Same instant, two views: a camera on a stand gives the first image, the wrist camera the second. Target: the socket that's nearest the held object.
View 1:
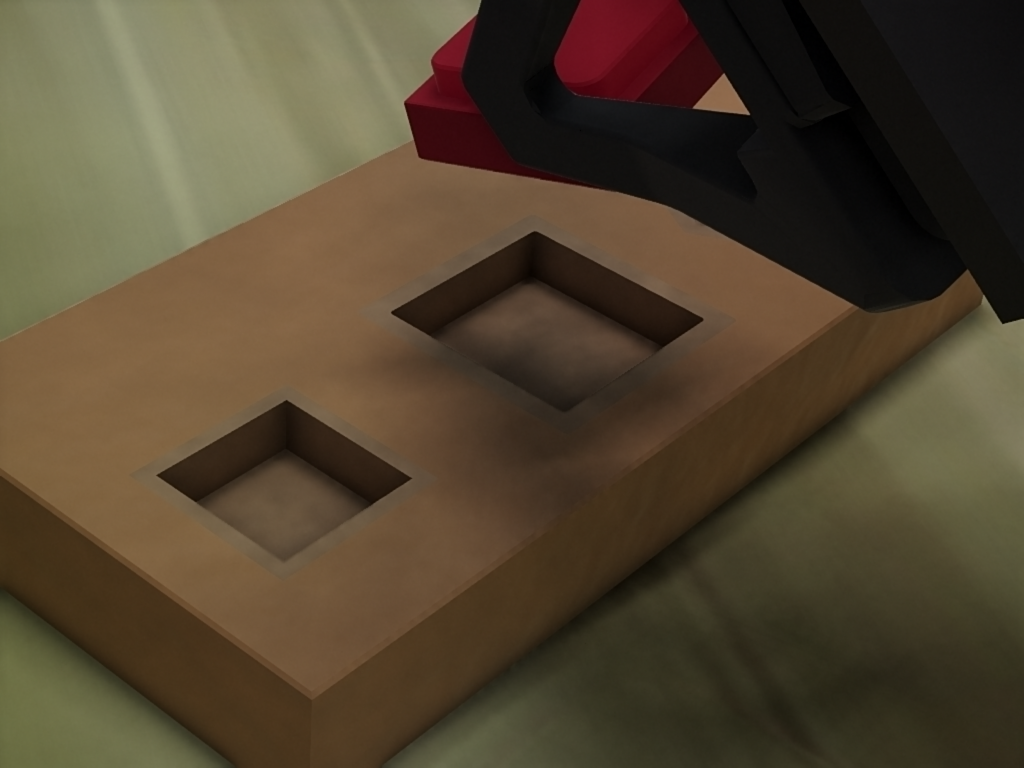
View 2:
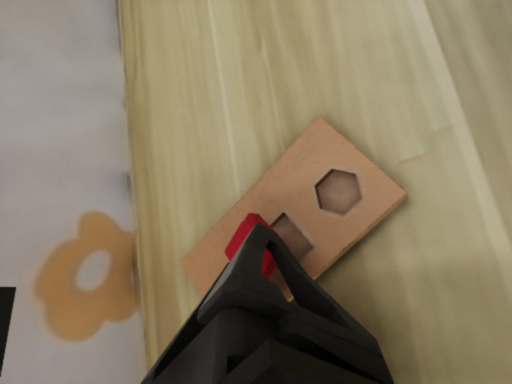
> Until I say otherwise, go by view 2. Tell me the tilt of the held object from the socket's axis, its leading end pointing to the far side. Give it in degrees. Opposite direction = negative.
-16.2

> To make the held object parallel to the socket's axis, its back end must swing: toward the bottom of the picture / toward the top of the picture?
Down

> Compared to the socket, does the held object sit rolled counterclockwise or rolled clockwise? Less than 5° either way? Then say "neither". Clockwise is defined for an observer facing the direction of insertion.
Counterclockwise

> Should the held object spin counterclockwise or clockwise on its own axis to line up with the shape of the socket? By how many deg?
Clockwise, 8.0°
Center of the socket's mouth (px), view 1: (548, 316)
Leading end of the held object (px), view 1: (576, 115)
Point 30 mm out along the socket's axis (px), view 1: (567, 138)
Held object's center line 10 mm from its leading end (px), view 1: (562, 51)
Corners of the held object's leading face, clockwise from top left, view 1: (418, 162), (539, 44), (733, 69), (618, 196)
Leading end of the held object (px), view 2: (260, 250)
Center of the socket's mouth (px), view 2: (282, 244)
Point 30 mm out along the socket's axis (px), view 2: (264, 245)
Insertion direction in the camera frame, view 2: [0.45, 0.14, 0.88]
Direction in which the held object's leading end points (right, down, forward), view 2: [0.68, 0.13, 0.72]
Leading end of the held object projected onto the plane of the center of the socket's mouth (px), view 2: (282, 248)
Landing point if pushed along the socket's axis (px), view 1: (552, 327)
